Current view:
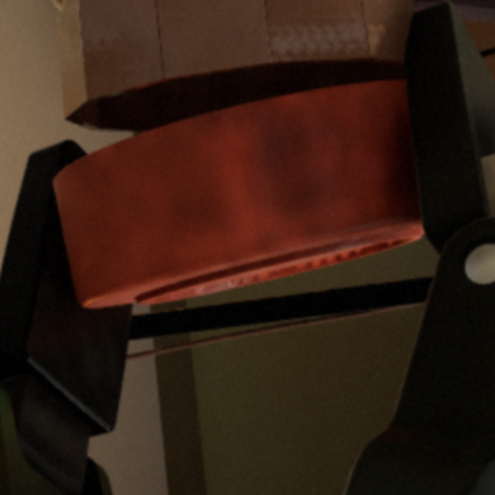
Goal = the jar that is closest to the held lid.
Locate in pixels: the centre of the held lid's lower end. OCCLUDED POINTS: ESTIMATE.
[253, 139]
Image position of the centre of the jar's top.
[248, 100]
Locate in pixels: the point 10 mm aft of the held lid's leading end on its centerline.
[269, 209]
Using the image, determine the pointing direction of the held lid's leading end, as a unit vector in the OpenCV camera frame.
[-0.23, -0.93, 0.28]
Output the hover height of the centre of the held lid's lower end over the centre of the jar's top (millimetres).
5.0
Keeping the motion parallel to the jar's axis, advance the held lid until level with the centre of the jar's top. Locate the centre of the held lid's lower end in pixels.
[248, 104]
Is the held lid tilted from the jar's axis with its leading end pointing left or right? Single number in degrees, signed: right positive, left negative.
-6
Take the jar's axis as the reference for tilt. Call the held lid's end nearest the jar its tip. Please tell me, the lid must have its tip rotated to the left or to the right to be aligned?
To the right.
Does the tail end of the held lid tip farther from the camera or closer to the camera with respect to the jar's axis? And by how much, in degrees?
2° closer
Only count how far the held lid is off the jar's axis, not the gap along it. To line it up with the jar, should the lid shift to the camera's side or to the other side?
the camera's side
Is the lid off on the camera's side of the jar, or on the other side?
the other side
